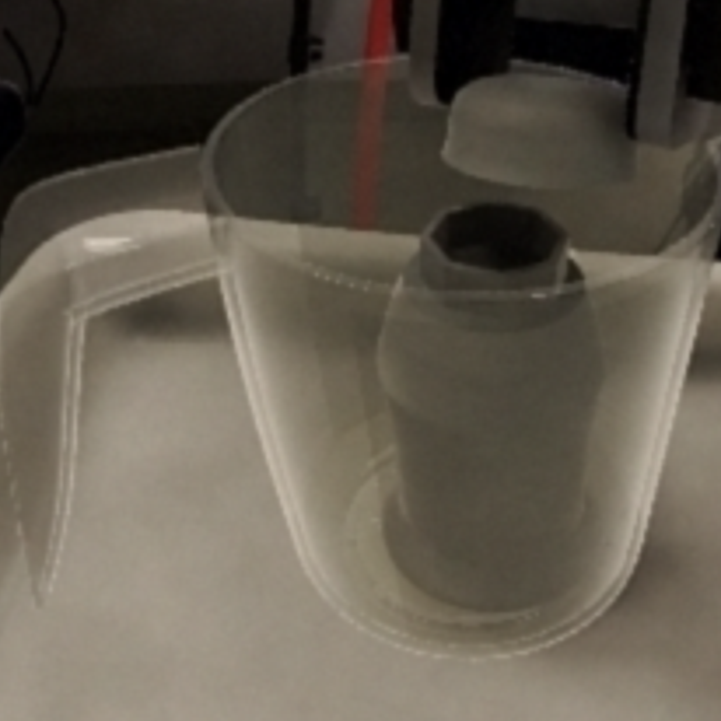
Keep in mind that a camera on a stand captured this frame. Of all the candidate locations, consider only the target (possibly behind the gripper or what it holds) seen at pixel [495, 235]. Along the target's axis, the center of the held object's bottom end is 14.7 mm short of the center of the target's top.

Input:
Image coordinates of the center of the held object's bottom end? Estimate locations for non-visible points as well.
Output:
[541, 159]
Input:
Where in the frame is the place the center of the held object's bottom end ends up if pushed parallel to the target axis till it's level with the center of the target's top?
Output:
[535, 244]
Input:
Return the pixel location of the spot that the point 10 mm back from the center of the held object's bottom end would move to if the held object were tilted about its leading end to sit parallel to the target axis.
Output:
[547, 96]
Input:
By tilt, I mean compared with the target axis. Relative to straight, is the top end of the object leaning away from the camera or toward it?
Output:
It leans 11 degrees away from the camera.
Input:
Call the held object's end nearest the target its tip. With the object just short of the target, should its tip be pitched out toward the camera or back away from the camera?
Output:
Back away from the camera
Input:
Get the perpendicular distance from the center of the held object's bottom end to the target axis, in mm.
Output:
6.7 mm
